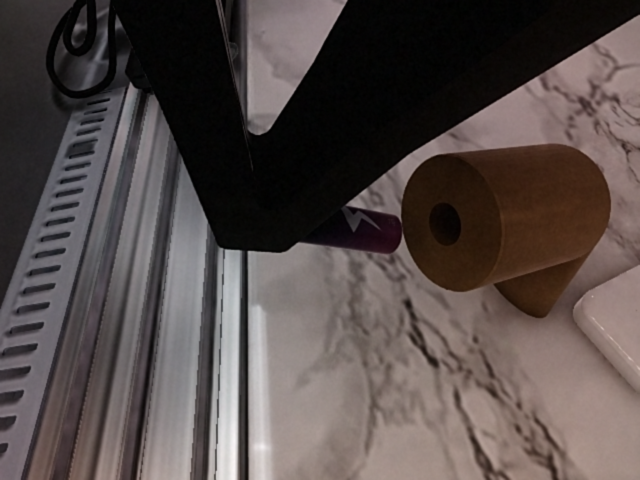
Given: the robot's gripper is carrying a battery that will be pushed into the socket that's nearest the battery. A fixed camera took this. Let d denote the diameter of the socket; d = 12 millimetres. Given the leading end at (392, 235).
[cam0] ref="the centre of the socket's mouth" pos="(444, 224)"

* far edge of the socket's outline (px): (429, 227)
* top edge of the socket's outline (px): (439, 202)
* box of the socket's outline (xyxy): [429, 202, 460, 245]
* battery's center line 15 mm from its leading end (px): (338, 226)
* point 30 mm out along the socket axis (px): (351, 242)
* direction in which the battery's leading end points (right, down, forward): [0.90, 0.13, 0.41]
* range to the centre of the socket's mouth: 12.0 cm
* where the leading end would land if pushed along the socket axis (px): (449, 223)
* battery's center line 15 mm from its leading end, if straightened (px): (340, 245)

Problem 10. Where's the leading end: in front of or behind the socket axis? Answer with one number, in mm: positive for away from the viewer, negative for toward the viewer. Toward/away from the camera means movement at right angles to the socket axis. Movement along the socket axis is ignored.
-2.1

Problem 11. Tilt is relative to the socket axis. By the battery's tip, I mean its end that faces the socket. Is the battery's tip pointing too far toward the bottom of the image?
Yes

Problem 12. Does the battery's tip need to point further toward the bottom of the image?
No
